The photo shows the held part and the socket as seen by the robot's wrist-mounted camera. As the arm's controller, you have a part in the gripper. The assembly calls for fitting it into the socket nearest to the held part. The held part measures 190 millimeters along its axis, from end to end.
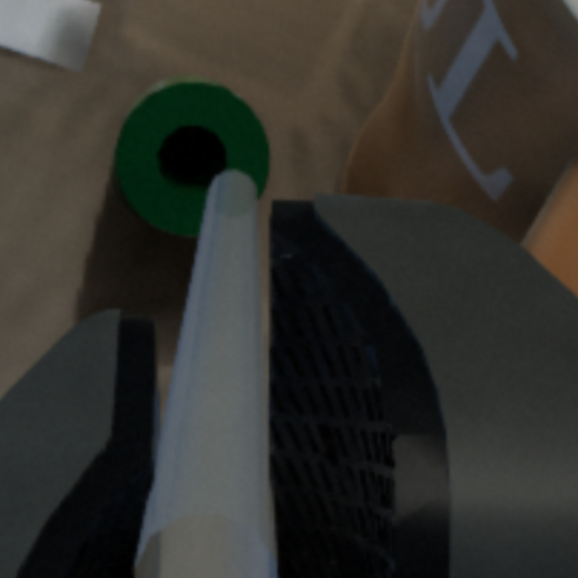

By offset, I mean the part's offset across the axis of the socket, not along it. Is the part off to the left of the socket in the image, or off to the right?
It's off to the right.
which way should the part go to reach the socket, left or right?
left
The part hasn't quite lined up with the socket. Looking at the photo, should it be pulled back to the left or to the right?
It should be pulled back to the left.
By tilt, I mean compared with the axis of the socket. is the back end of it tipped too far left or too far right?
left
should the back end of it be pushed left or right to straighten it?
right
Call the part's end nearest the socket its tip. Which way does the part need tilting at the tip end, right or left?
Left
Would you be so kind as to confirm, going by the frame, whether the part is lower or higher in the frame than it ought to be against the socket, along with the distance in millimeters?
Lower, 4.2 mm
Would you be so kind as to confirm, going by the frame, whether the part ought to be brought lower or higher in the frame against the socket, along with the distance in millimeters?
Higher, 4.2 mm
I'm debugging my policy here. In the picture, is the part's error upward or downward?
Downward
